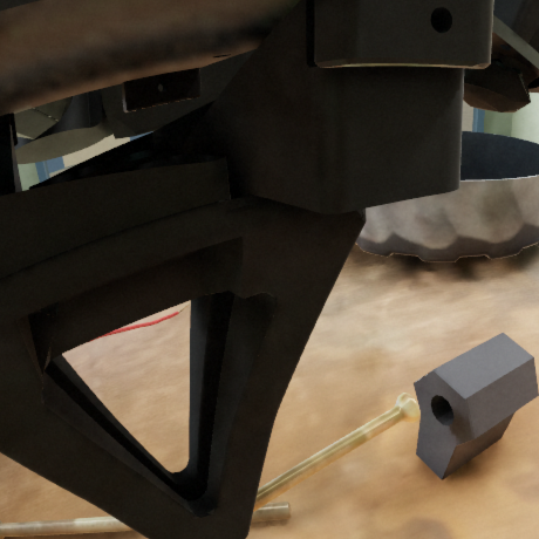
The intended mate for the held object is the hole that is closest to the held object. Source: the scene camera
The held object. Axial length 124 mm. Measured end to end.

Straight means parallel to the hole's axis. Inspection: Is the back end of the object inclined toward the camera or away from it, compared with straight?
The back end is inclined 3° away from the camera.

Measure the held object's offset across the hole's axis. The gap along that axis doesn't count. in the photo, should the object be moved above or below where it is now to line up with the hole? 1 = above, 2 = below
2

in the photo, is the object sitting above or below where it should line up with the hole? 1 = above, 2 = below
1

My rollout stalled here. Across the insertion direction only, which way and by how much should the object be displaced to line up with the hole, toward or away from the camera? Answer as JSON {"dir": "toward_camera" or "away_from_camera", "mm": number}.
{"dir": "away_from_camera", "mm": 3.4}

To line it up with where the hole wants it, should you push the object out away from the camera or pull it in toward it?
Push out

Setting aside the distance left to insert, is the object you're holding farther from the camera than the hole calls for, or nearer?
Nearer
